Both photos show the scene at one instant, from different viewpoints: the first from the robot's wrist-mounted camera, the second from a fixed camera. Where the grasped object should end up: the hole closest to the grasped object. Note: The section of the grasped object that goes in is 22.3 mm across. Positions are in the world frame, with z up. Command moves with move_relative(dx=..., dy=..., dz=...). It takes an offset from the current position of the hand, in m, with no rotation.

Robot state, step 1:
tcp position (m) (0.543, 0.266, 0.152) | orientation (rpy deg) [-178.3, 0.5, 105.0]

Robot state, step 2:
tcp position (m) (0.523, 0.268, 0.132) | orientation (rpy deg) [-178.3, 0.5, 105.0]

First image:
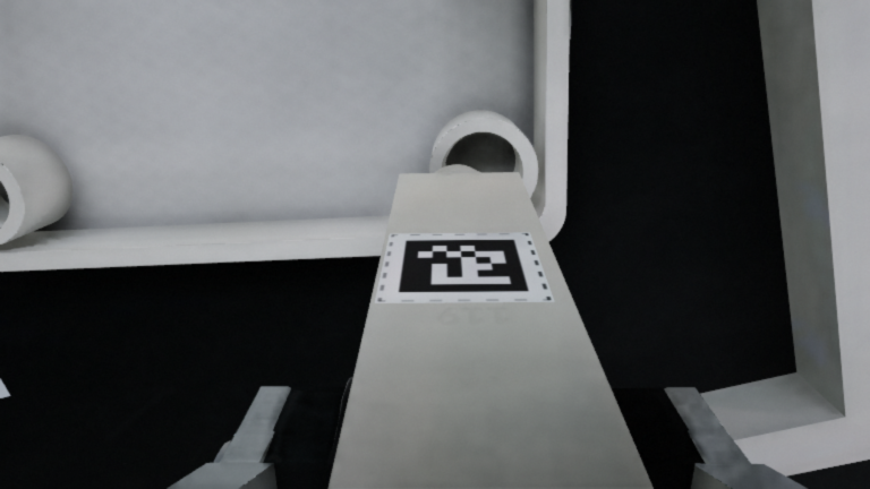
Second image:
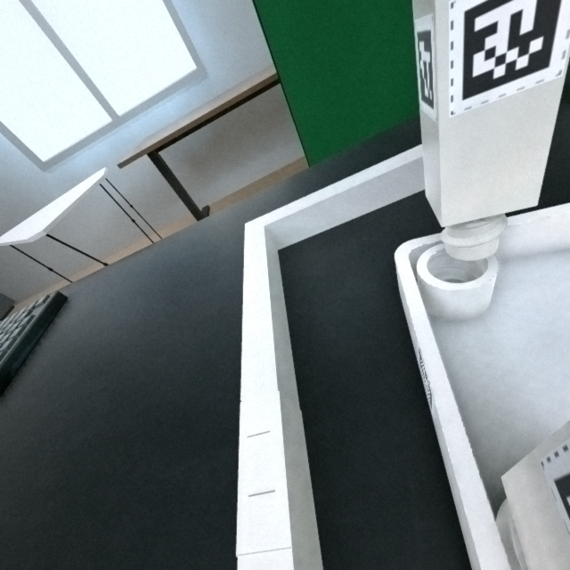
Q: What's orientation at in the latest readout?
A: [-178.3, 0.5, 105.0]

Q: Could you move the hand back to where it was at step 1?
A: move_relative(dx=0.020, dy=-0.002, dz=0.020)

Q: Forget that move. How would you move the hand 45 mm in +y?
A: move_relative(dx=0.000, dy=0.045, dz=0.000)
